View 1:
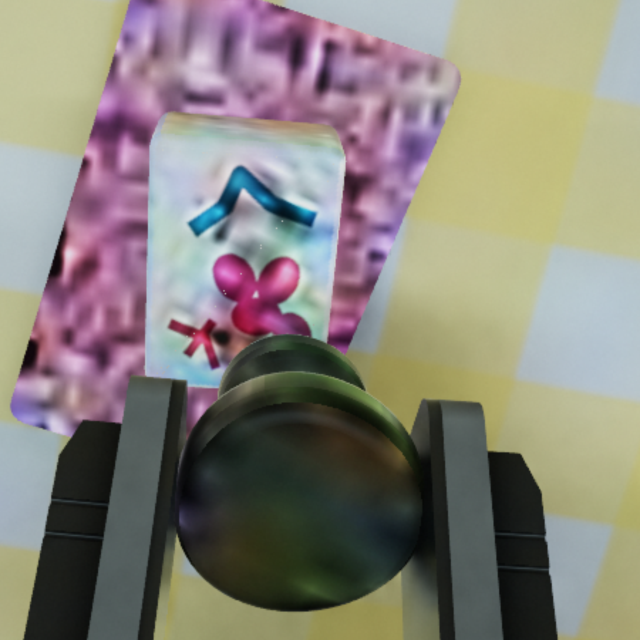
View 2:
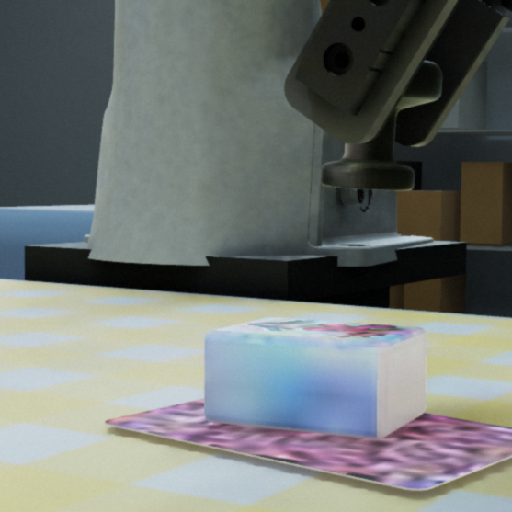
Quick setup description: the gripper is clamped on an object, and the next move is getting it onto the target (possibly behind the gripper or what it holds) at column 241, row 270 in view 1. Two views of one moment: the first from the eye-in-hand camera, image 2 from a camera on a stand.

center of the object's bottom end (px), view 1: (292, 400)
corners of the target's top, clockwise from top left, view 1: (150, 134), (346, 146), (324, 396), (143, 386)
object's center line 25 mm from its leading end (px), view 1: (295, 496)
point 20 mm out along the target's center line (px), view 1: (239, 313)
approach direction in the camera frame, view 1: [-0.01, -0.35, 0.94]
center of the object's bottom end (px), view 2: (366, 187)
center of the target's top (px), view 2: (318, 328)
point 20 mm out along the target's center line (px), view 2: (319, 239)
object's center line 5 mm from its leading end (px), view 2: (368, 165)
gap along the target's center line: 31.5 mm
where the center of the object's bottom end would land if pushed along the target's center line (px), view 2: (364, 326)
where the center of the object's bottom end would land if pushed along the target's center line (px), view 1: (287, 320)
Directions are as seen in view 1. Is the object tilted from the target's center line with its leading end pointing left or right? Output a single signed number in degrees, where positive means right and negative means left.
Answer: 1
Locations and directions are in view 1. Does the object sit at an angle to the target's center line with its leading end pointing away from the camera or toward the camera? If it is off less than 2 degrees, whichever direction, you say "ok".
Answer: toward
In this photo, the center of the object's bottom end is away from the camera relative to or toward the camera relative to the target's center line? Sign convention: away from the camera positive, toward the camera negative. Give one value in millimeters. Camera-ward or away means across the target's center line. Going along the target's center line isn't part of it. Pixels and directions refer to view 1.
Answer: 8.7
